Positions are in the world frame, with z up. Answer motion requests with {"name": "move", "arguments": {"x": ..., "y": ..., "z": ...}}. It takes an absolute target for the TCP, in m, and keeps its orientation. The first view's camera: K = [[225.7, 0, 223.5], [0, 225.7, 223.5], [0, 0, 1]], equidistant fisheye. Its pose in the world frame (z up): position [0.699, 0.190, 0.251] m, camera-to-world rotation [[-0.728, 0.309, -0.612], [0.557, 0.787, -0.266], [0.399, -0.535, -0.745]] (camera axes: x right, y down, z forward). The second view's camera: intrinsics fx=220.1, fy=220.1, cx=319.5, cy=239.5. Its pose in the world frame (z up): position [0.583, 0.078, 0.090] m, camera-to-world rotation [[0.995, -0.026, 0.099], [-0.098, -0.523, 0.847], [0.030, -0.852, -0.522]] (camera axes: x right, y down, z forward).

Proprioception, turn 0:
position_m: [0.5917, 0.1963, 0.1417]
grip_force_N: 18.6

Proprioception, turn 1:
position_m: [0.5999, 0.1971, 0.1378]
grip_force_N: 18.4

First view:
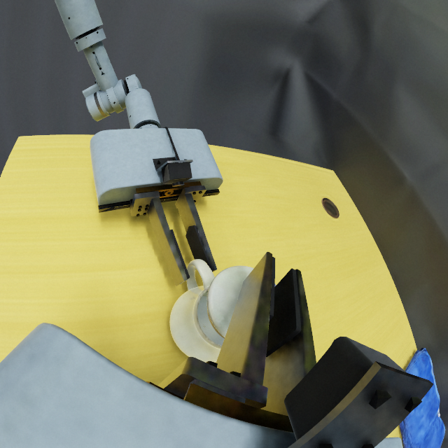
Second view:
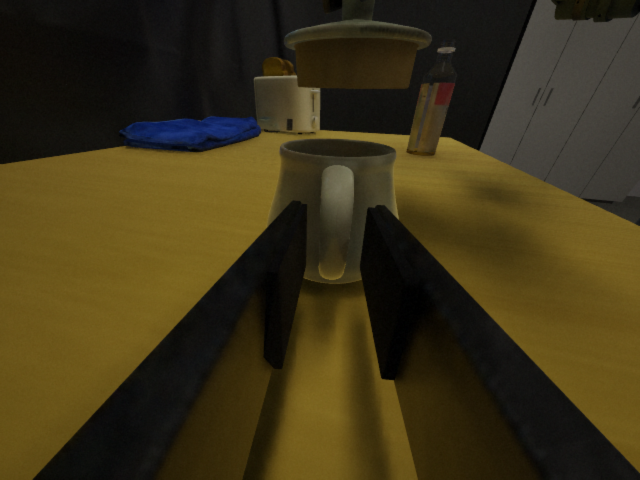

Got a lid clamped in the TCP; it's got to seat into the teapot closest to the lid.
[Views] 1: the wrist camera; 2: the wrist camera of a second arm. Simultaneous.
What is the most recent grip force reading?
18.4 N
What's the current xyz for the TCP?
[0.5999, 0.1971, 0.1378]
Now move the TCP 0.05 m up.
{"name": "move", "arguments": {"x": 0.5999, "y": 0.1971, "z": 0.1878}}
